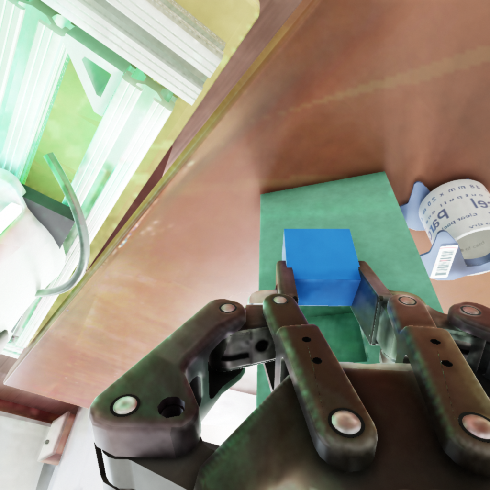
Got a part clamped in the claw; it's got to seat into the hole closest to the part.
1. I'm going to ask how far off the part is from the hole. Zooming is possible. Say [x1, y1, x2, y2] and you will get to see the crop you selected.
[230, 240, 410, 420]
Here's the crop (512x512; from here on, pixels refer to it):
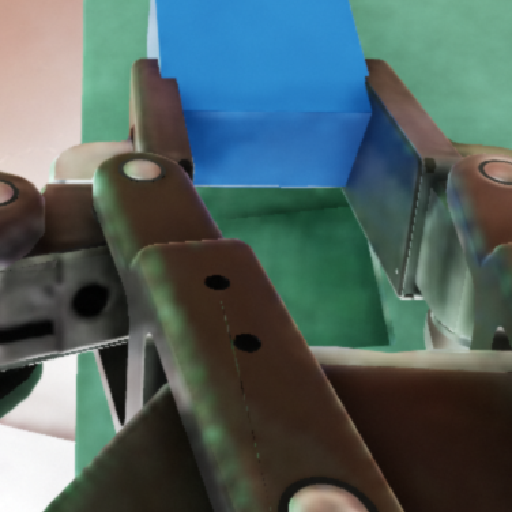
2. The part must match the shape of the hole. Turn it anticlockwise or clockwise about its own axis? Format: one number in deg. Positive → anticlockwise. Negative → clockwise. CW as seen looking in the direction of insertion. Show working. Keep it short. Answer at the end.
Across its leading end, its midline runs from (161, 126) to (318, 127)
Matched to the hole, that would run from (161, 125) to (318, 128)
So it's rolled about 1° anticlockwise
Answer: -1
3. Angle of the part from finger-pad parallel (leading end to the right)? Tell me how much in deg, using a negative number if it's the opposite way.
1
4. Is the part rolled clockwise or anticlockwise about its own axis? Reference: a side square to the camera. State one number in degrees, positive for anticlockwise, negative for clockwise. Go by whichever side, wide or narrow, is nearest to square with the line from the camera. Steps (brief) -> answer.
Across its leading end, its midline runs from (161, 126) to (318, 127)
Square to the camera, that would run from (163, 110) to (319, 143)
So it's rolled about 15° anticlockwise
Answer: 15
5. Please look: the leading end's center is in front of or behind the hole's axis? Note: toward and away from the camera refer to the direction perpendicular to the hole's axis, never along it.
Behind
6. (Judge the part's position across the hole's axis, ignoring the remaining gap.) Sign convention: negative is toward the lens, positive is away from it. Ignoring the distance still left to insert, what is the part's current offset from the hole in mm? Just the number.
13.3
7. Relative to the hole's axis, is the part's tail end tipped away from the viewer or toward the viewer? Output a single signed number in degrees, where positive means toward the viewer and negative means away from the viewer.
0
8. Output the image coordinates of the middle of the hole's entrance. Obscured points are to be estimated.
(271, 258)
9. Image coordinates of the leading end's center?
(239, 126)
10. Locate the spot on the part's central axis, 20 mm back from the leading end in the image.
(254, 50)
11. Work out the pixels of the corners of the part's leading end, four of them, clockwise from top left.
(157, 68), (305, 69), (332, 192), (166, 190)
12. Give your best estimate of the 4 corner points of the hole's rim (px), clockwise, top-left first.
(166, 185), (357, 163), (396, 344), (176, 361)
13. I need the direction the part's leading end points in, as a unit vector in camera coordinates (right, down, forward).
[0.02, 0.71, 0.71]
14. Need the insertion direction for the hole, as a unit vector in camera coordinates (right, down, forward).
[0.26, 0.69, 0.68]
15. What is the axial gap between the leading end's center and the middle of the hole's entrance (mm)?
22.6 mm
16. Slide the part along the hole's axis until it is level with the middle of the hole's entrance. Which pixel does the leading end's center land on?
(254, 198)
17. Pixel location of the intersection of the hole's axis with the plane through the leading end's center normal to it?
(257, 187)
